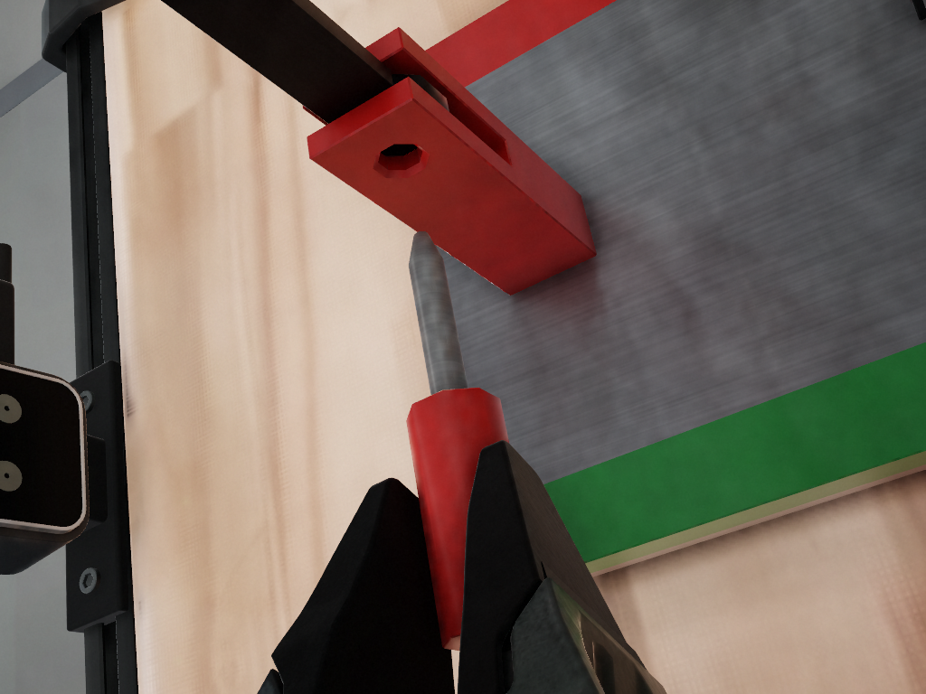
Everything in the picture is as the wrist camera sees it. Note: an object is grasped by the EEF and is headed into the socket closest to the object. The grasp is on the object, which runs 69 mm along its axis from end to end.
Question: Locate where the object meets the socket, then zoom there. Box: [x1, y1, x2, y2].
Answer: [240, 60, 580, 400]
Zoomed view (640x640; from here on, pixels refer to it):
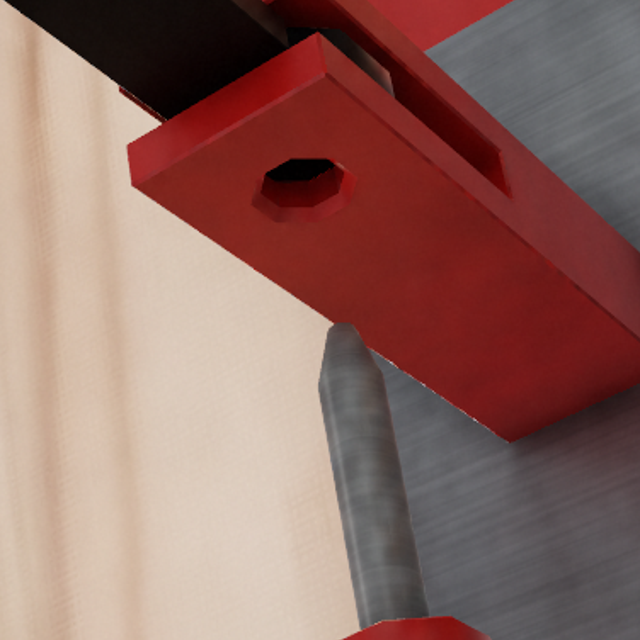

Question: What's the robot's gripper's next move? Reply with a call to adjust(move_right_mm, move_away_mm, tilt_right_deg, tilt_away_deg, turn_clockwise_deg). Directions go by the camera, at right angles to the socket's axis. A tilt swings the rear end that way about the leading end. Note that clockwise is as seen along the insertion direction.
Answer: adjust(-1.1, -1.6, 0, 1, 0)
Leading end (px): (340, 327)
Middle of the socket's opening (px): (304, 190)
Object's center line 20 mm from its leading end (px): (375, 519)
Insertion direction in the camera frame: [-0.17, -0.88, 0.45]
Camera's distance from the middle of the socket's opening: 19.0 cm
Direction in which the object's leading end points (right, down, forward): [-0.17, -0.87, 0.46]
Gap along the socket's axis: 14.6 mm
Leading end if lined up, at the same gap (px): (327, 320)
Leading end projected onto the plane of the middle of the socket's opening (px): (317, 199)
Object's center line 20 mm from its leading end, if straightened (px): (375, 520)
